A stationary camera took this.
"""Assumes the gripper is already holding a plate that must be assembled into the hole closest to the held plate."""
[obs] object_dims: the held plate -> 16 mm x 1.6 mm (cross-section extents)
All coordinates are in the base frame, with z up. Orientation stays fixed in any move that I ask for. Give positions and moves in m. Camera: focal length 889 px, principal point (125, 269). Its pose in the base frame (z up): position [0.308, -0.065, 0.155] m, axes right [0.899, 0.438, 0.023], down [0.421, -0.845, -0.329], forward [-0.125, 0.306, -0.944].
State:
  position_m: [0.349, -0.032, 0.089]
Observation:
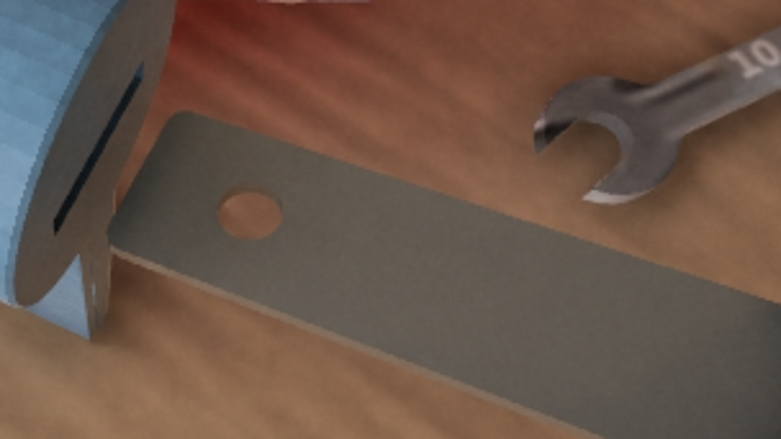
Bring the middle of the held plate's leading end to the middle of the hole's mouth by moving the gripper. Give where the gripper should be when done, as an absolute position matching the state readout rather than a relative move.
[0.345, -0.032, 0.092]

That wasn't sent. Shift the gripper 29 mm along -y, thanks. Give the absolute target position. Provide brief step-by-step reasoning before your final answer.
Now at [0.349, -0.032, 0.089]
Move by [0.000, -0.029, 0.000]
x: 0.349 + 0.000 = 0.349
y: -0.032 - 0.029 = -0.061
z: 0.089 + 0.000 = 0.089
Answer: [0.349, -0.061, 0.089]
